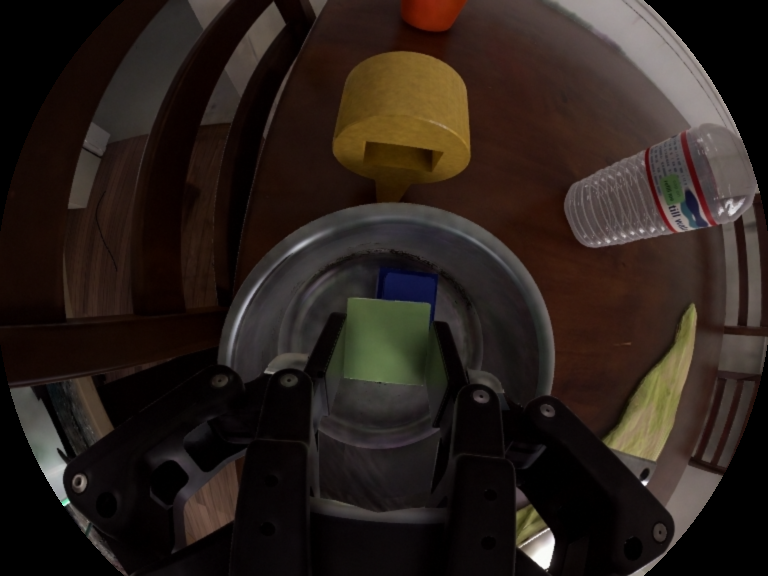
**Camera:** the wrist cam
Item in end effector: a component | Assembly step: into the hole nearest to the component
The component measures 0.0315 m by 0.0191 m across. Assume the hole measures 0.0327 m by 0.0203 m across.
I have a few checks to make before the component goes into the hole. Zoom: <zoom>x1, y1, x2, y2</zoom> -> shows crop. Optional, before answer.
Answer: <zoom>230, 90, 570, 430</zoom>
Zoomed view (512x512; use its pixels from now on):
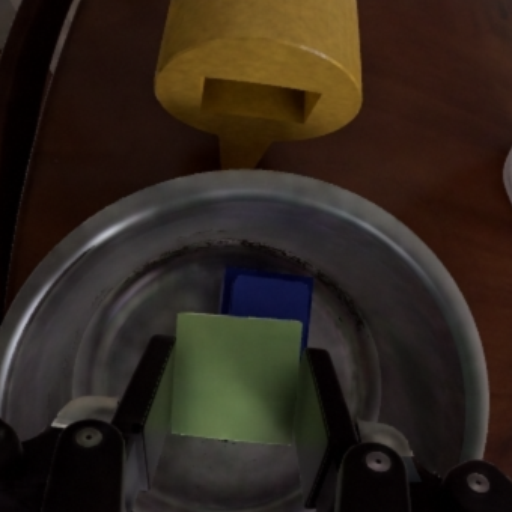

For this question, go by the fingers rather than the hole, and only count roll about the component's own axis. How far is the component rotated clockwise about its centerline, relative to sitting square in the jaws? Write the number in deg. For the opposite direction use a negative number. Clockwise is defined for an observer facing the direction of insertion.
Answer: -6.1

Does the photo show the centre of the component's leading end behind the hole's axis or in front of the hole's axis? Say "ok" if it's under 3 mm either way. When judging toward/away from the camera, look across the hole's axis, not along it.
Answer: behind

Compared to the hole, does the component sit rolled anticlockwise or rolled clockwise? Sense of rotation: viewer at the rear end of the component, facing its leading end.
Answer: anticlockwise

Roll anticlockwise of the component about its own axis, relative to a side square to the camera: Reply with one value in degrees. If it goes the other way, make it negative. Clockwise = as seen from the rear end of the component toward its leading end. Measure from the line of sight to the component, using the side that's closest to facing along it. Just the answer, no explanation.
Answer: 4.5

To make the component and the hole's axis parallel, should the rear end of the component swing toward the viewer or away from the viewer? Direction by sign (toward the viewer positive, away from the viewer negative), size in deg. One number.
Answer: -0.4

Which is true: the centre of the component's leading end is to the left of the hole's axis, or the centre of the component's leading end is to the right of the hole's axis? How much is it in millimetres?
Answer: 0.6 mm right

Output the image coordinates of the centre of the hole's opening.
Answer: [257, 101]

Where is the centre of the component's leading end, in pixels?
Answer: [242, 317]

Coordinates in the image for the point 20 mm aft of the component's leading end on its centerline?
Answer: [236, 389]

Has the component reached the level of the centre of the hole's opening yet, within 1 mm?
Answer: no

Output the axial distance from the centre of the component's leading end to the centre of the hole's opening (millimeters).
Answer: 61.3

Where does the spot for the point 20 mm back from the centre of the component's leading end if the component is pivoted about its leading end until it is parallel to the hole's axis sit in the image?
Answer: [235, 389]

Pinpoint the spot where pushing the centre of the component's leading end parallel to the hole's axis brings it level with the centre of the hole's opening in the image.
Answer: [258, 109]
